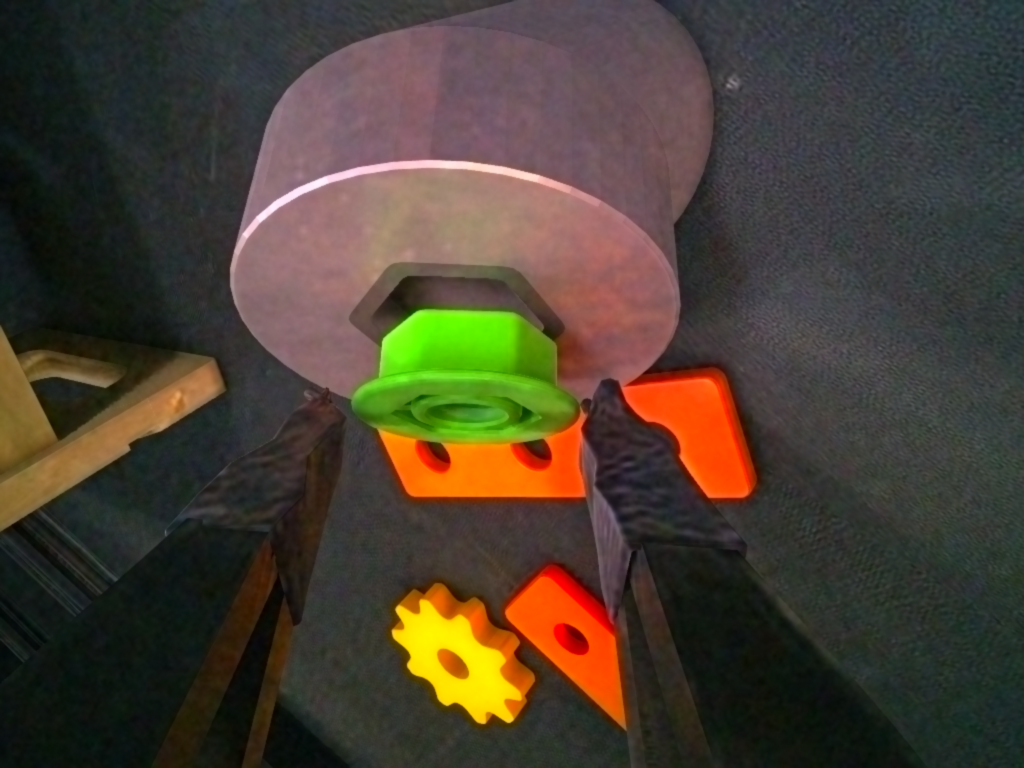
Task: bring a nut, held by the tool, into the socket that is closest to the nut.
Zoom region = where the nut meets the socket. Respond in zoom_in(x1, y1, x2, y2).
zoom_in(300, 140, 670, 510)
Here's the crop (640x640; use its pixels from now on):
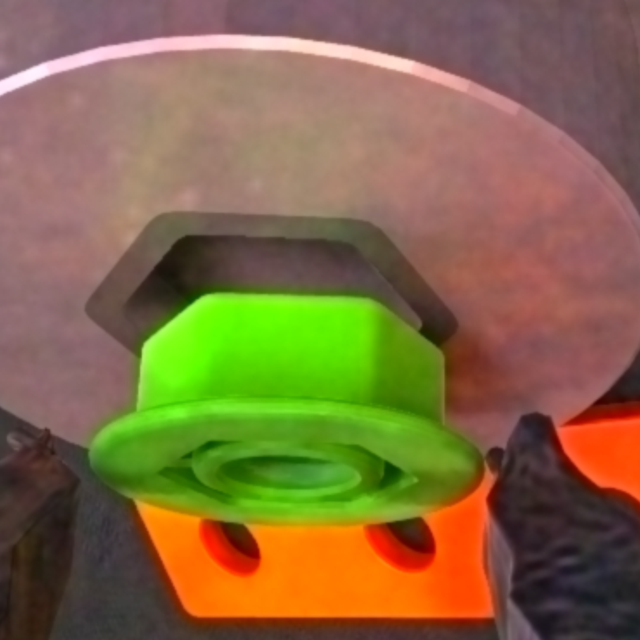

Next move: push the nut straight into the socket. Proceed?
No. Tilt the nut's rear end 10.5 degrees toward the camera, pivoting on its leading end. Shift the nut 2.2 mm left and 2.2 mm away from the camera. Then push it straight in.
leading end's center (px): x=293, y=347
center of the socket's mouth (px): x=271, y=318
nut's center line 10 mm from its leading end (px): x=289, y=452
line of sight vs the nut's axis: 68.1 degrees
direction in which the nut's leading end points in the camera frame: [0.02, -0.95, 0.32]
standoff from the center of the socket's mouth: 4.4 mm
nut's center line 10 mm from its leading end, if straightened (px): x=286, y=444
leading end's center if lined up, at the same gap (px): x=268, y=358
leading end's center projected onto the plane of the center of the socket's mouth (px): x=296, y=307
